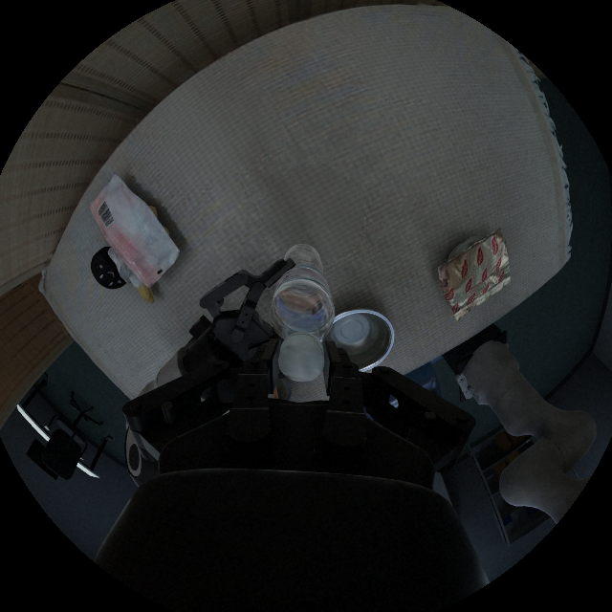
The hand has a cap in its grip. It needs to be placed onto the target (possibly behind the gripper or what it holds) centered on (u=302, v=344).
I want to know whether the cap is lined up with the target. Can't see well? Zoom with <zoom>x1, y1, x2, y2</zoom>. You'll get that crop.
<zoom>260, 290, 360, 390</zoom>
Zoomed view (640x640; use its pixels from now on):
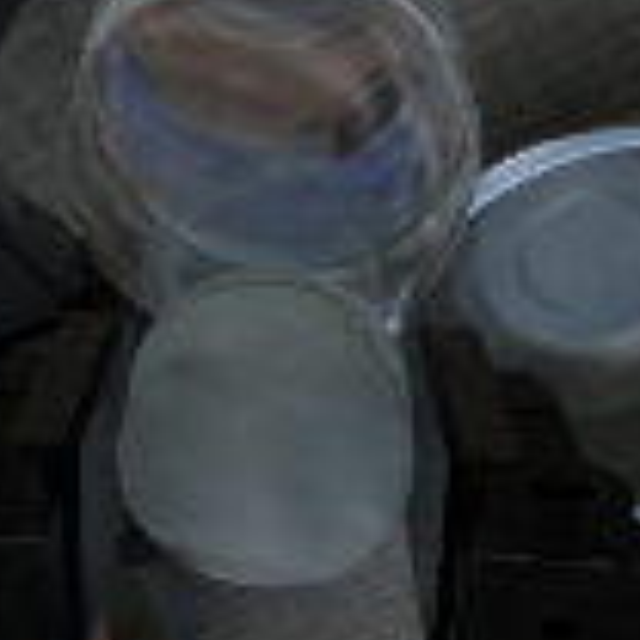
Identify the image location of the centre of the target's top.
(273, 351)
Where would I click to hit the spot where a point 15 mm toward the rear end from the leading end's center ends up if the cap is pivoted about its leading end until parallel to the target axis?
(270, 487)
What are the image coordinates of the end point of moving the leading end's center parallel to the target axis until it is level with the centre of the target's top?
(269, 366)
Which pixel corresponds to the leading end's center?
(269, 395)
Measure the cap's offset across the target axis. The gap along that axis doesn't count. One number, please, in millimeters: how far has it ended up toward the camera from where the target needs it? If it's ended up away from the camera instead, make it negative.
-2.1 mm
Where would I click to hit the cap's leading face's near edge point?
(268, 267)
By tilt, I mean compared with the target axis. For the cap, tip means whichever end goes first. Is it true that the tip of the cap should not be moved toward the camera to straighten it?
No
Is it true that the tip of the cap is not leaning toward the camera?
Yes
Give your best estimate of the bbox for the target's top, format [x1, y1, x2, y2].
[161, 259, 386, 435]
